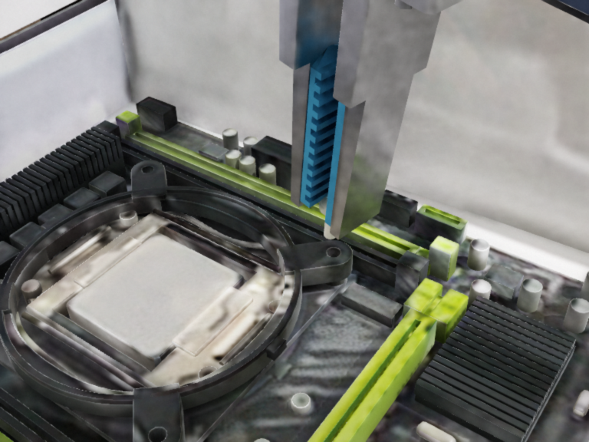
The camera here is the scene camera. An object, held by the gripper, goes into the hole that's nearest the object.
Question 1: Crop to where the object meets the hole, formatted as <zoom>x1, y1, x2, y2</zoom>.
<zoom>280, 200, 380, 300</zoom>
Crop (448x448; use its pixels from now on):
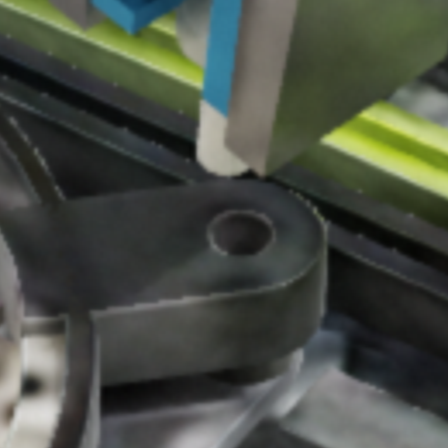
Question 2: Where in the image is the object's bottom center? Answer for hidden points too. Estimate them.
[225, 158]
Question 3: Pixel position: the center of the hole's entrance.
[241, 232]
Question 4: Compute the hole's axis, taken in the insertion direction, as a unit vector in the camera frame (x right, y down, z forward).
[0.02, 0.77, 0.64]
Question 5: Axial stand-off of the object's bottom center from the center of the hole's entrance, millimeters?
6 mm
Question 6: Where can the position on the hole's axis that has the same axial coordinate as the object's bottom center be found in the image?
[242, 169]
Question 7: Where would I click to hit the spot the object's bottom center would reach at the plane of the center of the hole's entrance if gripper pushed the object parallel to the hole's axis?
[224, 221]
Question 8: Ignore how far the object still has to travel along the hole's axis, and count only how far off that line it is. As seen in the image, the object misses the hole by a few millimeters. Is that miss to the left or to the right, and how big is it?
To the left, 1 mm
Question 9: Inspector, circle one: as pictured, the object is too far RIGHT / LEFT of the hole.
Left
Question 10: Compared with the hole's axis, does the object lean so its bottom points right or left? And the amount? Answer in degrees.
left, 3°
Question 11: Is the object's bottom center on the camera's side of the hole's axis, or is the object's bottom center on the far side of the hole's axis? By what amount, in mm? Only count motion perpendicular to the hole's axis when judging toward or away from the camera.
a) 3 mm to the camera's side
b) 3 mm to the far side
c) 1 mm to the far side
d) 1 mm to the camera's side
c
